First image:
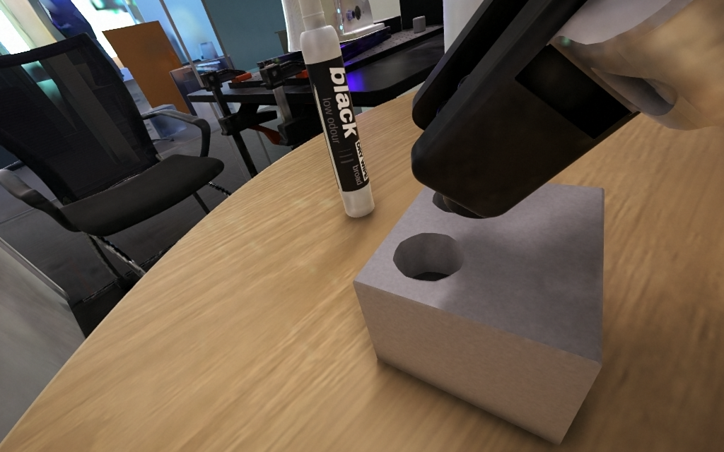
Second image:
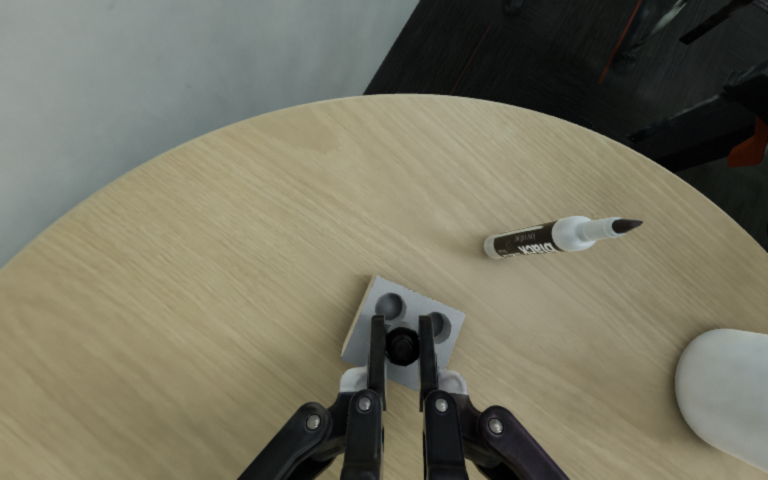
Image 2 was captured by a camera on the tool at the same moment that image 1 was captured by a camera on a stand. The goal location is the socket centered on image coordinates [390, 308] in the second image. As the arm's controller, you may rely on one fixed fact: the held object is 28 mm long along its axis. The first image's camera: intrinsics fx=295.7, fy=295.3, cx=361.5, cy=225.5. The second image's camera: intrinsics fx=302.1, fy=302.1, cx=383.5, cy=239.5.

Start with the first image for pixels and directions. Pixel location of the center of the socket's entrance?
(428, 254)
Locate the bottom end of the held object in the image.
(477, 196)
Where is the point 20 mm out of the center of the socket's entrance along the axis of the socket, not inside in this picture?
(422, 192)
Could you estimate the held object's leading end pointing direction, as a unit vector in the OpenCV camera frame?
[0.21, 0.70, 0.68]
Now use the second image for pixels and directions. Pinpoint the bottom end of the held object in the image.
(401, 336)
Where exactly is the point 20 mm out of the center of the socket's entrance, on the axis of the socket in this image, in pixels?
(394, 313)
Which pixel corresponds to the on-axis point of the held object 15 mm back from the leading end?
(402, 342)
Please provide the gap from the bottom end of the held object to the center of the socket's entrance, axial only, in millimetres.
14.6 mm
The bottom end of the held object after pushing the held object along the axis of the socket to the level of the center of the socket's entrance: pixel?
(398, 330)
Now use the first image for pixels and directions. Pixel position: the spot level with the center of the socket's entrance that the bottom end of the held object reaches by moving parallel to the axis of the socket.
(475, 241)
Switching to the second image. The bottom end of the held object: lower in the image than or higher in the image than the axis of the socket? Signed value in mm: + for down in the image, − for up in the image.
13.0
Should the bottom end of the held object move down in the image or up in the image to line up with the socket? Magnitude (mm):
up, 13.0 mm
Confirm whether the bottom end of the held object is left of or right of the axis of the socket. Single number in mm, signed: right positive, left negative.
4.4
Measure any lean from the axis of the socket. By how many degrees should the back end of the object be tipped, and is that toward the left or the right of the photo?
7°, toward the right.
